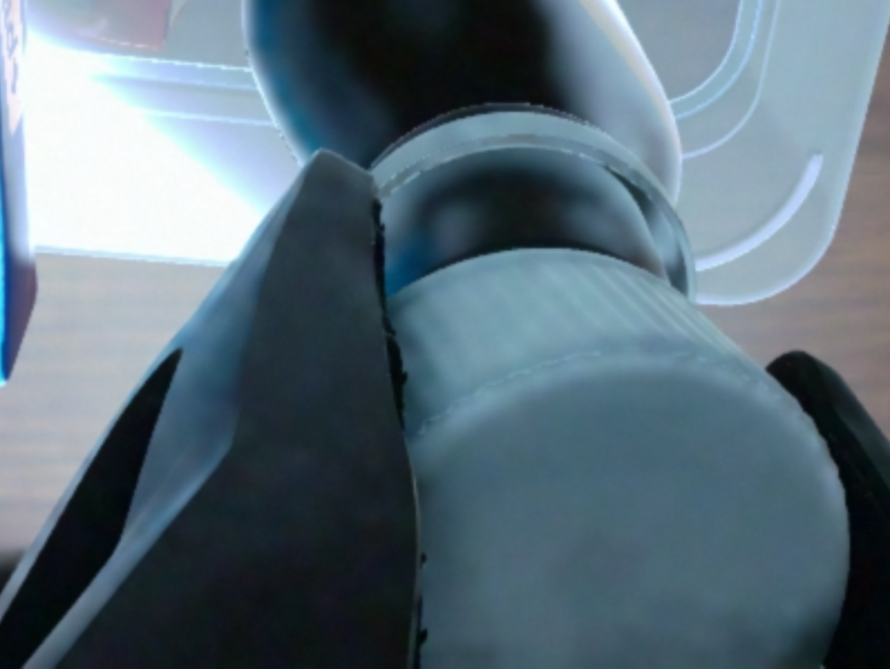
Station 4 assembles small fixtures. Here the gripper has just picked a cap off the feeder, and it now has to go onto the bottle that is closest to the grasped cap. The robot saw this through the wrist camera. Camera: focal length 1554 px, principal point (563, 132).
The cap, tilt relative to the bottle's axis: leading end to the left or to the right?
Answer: left
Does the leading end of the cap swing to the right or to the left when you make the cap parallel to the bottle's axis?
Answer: right
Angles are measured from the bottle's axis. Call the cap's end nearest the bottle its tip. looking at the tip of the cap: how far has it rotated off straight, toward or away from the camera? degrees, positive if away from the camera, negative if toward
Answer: +6°
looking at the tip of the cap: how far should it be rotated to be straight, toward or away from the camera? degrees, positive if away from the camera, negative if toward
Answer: -6°
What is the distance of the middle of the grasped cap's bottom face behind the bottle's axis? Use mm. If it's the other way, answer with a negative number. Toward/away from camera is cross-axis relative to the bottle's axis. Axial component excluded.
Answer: -6.8
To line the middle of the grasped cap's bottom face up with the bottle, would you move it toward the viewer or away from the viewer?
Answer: away
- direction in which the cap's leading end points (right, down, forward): [-0.34, -0.25, 0.91]
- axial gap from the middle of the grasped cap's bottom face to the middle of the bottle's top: 20.3 mm
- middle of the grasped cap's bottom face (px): (515, 493)
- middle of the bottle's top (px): (530, 392)
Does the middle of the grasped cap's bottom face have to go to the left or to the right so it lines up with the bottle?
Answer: right
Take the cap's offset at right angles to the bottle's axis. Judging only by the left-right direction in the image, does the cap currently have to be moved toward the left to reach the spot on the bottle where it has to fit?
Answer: No
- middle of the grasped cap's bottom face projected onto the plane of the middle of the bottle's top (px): (485, 319)
